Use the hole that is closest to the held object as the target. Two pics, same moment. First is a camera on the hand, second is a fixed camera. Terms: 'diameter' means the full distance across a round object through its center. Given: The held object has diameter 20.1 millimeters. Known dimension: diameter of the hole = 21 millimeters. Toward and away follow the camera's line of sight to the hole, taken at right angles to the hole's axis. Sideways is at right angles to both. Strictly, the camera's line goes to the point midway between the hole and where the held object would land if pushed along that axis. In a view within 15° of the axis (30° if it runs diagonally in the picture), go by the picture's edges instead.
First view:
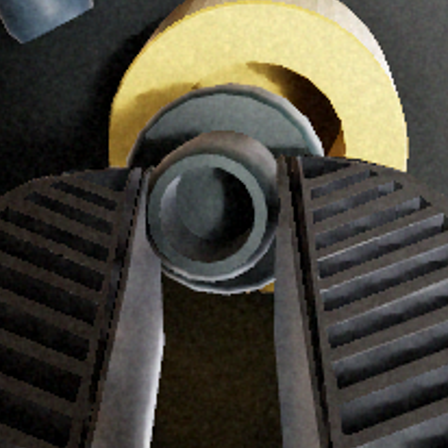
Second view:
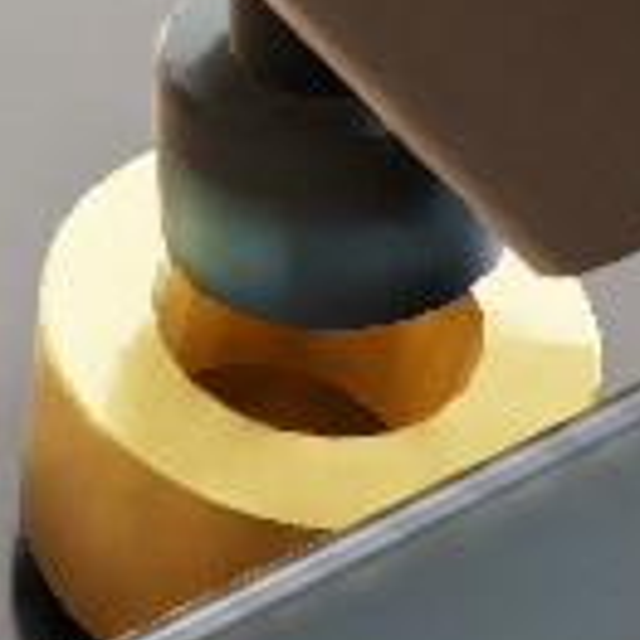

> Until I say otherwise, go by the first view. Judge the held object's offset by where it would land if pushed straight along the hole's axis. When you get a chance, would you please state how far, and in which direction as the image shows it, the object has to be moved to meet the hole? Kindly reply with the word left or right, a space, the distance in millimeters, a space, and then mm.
right 1.9 mm
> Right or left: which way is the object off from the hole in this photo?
It's off to the left.
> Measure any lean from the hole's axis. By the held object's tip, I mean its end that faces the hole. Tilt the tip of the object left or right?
Left
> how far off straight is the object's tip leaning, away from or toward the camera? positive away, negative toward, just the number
+11°
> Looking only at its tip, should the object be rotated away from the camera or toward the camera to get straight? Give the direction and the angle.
Toward the camera, 11°
